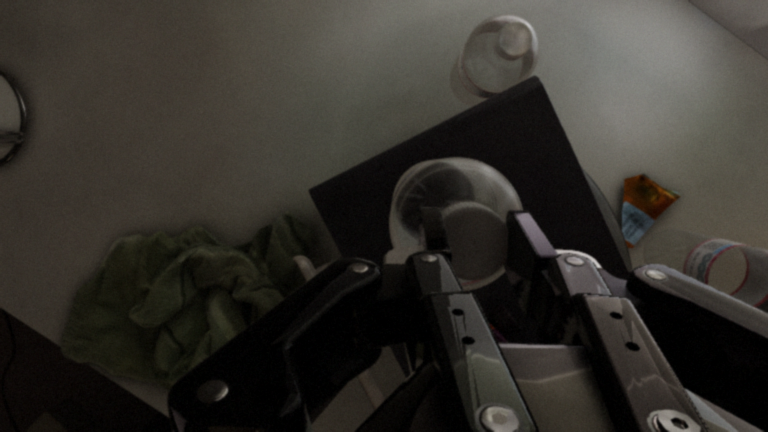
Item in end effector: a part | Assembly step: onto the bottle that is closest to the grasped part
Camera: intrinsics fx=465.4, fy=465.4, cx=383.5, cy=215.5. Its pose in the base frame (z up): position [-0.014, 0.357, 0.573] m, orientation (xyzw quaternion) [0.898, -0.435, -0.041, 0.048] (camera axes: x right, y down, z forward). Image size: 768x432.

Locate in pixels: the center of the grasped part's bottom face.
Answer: (467, 238)
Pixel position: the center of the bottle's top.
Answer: (466, 236)
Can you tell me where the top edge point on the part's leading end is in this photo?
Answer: (467, 201)
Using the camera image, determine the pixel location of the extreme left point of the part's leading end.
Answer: (430, 237)
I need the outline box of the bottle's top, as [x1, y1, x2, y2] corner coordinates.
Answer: [431, 201, 502, 270]
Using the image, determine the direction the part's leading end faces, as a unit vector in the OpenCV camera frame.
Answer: [0.02, -0.11, 0.99]
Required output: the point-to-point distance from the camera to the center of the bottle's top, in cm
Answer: 19.2 cm
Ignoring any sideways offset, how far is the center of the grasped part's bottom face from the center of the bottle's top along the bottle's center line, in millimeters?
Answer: Hard to tell when looking along the axis: probably 0 to 19 mm. A look from the side would help.
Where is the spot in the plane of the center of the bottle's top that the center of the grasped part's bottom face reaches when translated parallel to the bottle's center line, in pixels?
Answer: (462, 232)
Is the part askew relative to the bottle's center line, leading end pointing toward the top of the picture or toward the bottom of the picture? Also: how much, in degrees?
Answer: 0°
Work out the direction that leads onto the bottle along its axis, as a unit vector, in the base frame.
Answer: [0.00, 0.00, -1.00]
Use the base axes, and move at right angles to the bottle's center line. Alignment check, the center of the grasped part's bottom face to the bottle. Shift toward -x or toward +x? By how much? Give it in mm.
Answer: 0.1 mm -x
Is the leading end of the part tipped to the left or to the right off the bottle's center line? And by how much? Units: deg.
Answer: 1° left
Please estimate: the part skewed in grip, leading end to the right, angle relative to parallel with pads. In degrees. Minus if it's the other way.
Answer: 0
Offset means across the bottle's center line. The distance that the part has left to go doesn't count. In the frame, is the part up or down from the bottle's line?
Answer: It's up from the line in the frame.
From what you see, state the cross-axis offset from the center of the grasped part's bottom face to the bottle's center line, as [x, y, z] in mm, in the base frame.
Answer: [-0.1, -2.3, 0.0]
